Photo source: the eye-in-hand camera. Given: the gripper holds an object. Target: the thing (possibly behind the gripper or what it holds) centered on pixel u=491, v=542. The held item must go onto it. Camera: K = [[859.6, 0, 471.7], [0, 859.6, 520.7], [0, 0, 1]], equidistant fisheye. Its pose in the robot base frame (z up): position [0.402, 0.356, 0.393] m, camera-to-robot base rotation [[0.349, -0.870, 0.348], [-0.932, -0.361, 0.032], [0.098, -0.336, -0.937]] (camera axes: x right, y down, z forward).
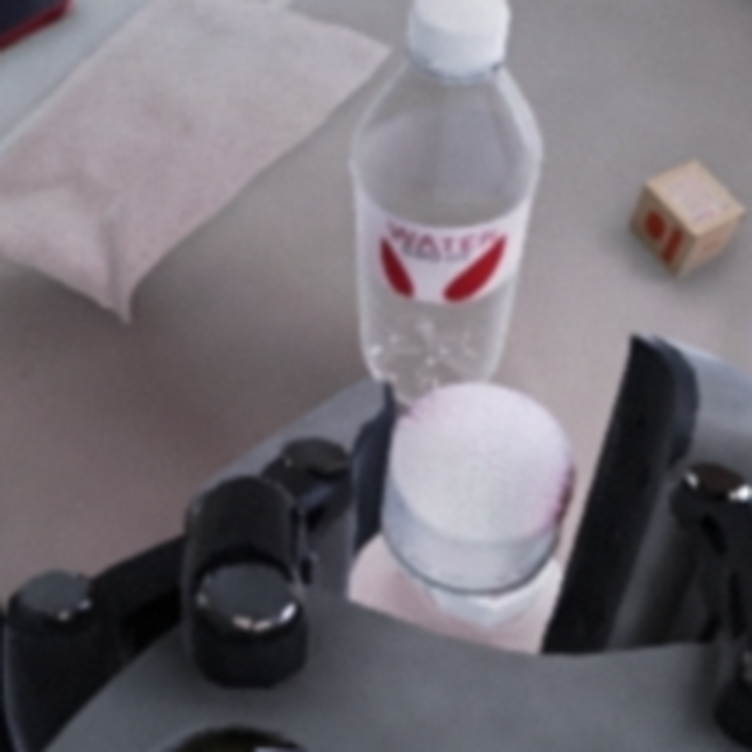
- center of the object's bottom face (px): [470, 513]
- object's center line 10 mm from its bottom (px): [477, 486]
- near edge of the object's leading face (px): [442, 594]
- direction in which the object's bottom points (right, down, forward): [-0.13, 0.46, 0.88]
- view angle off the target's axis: 20 degrees
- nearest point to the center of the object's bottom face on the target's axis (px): [503, 510]
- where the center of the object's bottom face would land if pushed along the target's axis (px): [461, 545]

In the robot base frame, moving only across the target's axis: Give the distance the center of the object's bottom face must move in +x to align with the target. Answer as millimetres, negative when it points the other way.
3.0

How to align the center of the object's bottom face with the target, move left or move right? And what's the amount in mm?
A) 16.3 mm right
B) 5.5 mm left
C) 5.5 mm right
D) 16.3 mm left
C

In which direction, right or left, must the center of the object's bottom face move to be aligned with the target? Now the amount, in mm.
5.5 mm right

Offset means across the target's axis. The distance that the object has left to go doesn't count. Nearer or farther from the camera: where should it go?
farther

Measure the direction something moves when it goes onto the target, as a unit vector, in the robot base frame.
[0.00, 0.00, -1.00]

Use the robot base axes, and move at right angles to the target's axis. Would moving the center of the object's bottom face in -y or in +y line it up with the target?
-y

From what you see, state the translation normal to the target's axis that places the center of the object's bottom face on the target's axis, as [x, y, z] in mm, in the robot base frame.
[3.0, -5.4, 0.0]

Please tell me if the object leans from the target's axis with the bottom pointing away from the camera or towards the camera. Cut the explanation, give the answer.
towards
